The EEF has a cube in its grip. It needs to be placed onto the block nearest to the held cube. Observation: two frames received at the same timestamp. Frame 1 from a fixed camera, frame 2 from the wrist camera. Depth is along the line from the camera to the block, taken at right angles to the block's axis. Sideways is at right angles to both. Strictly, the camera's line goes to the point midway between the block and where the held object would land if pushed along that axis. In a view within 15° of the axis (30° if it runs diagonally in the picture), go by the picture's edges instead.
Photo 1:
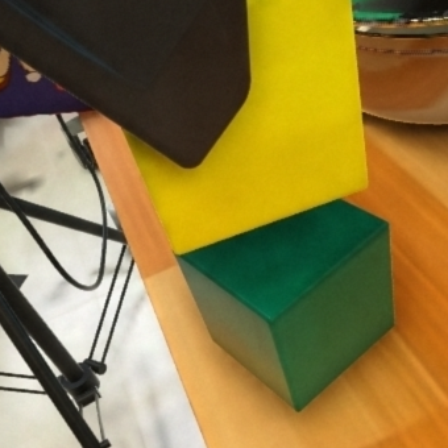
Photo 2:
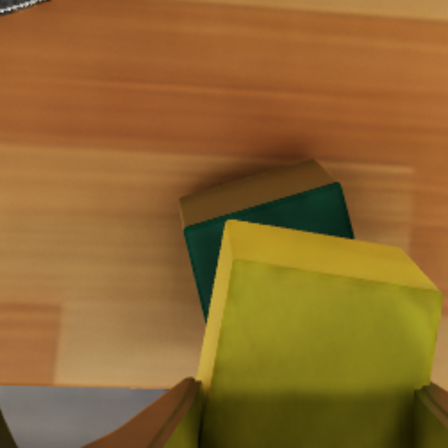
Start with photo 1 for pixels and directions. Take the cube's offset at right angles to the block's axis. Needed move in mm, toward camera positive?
-1.3 mm
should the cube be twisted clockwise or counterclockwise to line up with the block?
counterclockwise
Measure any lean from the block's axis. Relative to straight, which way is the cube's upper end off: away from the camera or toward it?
Its upper end is off away from the camera.
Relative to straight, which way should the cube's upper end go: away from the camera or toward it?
Its upper end should go toward the camera.
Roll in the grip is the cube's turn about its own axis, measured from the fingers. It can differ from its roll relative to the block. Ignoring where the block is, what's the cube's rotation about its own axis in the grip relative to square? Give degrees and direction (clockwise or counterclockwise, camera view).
10.3° clockwise
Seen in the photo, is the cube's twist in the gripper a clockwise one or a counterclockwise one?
It's a clockwise twist.
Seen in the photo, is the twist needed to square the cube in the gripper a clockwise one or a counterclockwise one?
It's a counterclockwise twist.
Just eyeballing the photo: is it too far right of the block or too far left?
It's too far left.
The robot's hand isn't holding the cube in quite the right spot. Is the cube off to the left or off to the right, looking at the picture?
It's off to the left.
